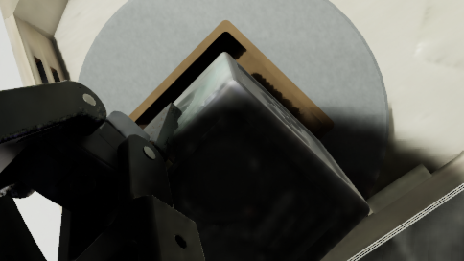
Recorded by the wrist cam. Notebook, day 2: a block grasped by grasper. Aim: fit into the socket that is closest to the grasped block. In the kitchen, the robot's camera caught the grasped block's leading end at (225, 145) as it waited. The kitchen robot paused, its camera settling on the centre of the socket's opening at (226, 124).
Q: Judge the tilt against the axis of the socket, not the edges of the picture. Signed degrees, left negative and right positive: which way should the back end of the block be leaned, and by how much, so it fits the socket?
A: -3.7°
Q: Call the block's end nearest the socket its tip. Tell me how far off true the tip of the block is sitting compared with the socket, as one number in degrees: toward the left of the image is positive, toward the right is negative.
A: 3.7°
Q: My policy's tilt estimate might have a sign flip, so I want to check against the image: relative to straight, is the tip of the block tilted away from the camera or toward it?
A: The tip is tilted away from the camera.
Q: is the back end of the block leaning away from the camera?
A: no
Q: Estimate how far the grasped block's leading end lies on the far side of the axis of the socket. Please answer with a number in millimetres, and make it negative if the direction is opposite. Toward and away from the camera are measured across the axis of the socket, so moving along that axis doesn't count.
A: 4.8
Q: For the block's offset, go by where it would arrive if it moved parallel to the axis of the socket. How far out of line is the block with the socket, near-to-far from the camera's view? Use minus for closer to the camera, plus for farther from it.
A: +4.8 mm
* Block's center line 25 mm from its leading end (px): (228, 171)
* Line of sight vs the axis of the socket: 20.9°
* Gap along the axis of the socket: 10.2 mm
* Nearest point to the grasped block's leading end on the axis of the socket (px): (225, 133)
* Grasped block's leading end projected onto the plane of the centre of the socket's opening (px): (225, 135)
